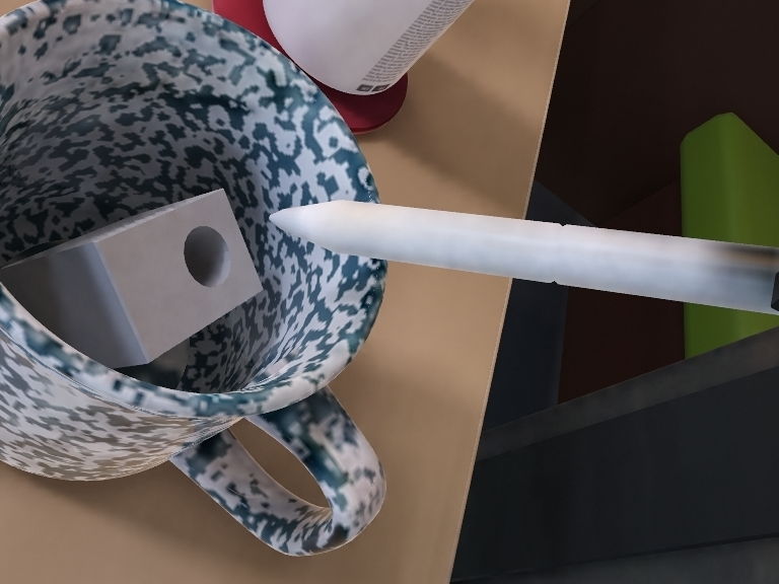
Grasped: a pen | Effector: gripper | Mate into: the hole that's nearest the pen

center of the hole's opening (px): (208,256)
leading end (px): (270,217)
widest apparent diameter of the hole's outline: 63 px
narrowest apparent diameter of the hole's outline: 45 px
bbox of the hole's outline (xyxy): [184, 226, 230, 287]
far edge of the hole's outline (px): (229,250)
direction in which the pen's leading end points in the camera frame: [-0.91, -0.14, 0.38]
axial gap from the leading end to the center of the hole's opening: 24.3 mm
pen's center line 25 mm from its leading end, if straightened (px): (370,191)
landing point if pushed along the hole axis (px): (189,239)
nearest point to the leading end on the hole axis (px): (289,237)
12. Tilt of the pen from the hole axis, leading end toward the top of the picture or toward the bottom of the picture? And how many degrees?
up, 18°
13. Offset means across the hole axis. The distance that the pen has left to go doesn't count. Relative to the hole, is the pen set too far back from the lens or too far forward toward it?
Too far forward toward the lens, 4.1 mm.
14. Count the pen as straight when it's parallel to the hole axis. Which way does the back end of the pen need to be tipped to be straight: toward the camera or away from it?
The back end needs to be tipped toward the camera.
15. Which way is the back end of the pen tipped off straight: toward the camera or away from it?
The back end is tipped away from the camera.
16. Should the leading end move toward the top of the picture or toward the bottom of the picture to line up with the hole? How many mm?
down, 4.8 mm
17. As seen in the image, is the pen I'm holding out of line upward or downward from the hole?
upward
